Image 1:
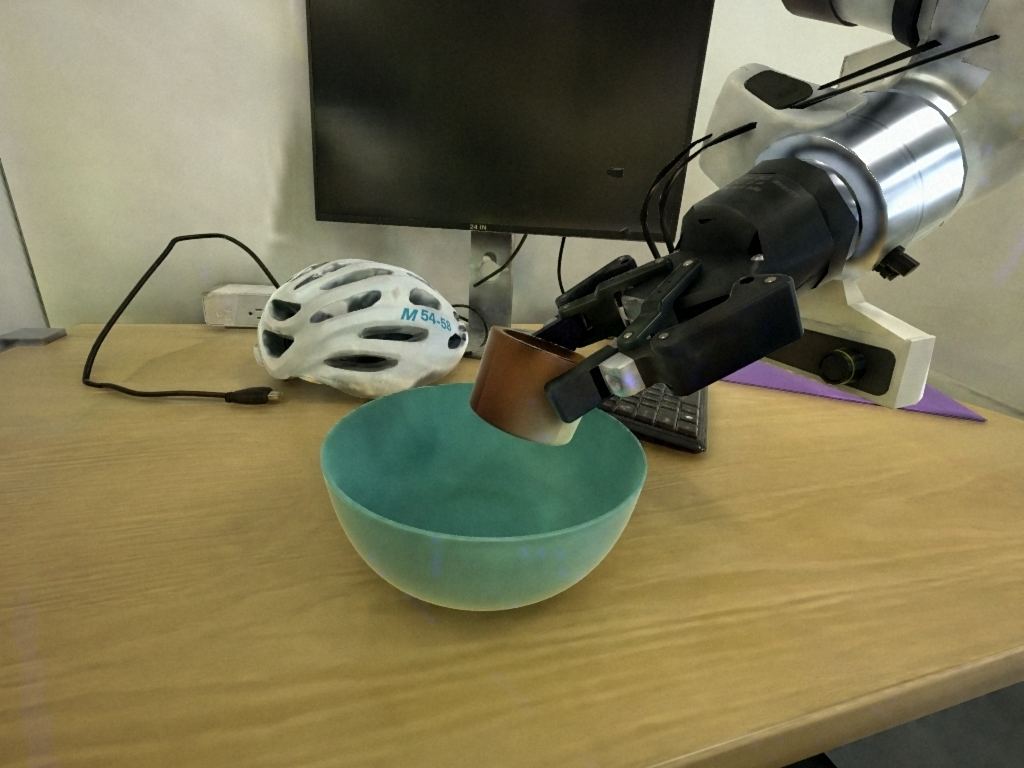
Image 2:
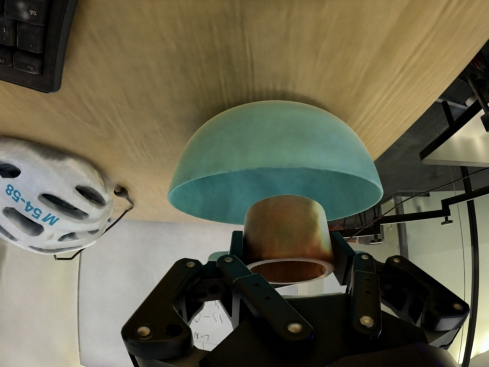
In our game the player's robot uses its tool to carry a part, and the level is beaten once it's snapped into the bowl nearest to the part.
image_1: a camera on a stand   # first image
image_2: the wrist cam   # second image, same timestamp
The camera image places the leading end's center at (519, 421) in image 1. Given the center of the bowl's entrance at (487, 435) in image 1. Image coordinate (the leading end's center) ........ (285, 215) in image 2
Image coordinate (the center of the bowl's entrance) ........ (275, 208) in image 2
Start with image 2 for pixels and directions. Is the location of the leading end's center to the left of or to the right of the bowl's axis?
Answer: right

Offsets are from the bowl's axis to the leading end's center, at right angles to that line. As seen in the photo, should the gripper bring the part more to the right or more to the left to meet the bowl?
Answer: It should bring it more to the left.

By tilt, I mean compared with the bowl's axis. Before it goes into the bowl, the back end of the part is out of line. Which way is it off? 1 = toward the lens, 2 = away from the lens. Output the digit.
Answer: 1

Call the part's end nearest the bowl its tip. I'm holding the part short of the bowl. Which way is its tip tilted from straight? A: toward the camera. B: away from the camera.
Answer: B

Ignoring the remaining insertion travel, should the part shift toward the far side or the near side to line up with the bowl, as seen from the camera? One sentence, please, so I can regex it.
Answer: It should shift toward the far side.
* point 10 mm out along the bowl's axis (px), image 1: (488, 418)
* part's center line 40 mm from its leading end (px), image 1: (545, 353)
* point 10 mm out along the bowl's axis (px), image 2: (276, 220)
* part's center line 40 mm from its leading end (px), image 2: (286, 267)
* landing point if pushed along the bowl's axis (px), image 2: (284, 203)
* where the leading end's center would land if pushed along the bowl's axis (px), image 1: (517, 437)

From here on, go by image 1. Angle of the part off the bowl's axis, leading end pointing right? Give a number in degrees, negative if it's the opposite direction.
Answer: -16.5

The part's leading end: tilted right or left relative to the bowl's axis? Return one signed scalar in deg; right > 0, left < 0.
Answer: -16.5
